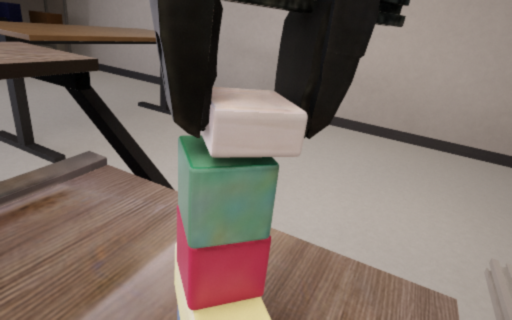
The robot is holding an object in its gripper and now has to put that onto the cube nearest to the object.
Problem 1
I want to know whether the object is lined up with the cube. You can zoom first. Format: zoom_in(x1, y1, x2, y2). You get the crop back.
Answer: zoom_in(120, 0, 400, 280)
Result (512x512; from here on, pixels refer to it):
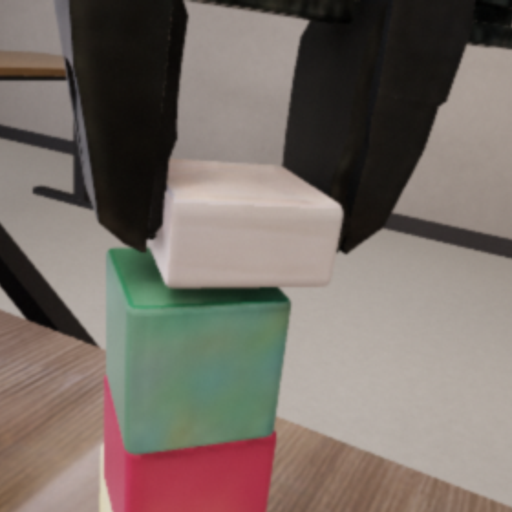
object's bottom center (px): [228, 258]
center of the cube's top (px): [194, 271]
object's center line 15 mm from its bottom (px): [237, 180]
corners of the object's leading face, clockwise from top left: [139, 230], [273, 233], [331, 290], [166, 292]
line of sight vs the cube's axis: 68 deg
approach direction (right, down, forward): [-0.11, 0.91, 0.39]
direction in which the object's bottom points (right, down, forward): [-0.12, 0.91, 0.39]
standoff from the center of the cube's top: 2.9 mm
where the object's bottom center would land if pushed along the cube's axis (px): [226, 272]
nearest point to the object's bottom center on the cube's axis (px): [195, 257]

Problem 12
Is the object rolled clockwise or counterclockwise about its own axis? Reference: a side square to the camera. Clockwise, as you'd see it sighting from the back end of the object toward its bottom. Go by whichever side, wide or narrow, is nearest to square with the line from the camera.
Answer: counterclockwise

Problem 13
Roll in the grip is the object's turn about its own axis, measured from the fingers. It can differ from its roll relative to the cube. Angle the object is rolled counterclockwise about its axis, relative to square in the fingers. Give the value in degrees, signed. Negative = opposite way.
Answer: -1

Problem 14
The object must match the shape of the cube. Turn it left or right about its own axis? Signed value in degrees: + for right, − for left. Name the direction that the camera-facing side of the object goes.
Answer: 2

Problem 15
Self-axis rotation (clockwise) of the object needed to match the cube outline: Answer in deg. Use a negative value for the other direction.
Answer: -2

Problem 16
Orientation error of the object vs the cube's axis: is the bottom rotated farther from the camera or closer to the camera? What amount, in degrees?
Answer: 0 deg
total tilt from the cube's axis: 1 deg
